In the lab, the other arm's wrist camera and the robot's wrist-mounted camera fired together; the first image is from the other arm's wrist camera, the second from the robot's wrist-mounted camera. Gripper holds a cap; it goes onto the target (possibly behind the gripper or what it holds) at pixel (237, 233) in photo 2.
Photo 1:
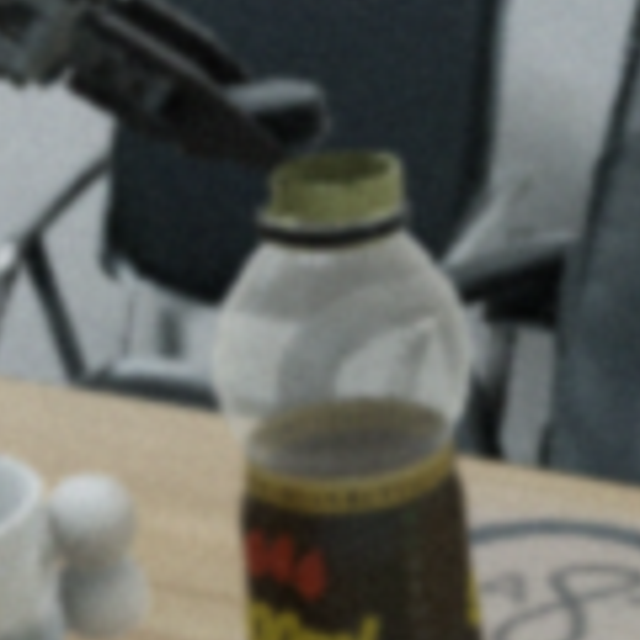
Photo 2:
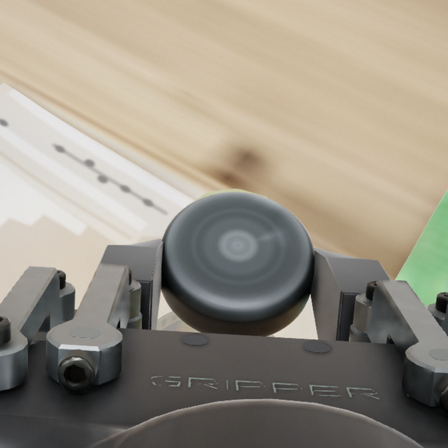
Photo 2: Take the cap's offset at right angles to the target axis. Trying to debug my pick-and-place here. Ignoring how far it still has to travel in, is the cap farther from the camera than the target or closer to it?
Closer
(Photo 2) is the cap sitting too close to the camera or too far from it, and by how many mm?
too close to the camera, 21.8 mm
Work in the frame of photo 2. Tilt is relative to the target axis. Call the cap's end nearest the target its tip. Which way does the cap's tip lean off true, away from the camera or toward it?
Away
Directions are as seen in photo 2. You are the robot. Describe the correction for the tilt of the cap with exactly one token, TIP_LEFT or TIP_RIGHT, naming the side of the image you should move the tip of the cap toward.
TIP_LEFT
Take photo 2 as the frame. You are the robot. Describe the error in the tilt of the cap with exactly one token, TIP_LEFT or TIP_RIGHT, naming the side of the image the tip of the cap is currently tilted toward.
TIP_RIGHT
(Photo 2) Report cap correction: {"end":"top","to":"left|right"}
{"end":"top","to":"right"}
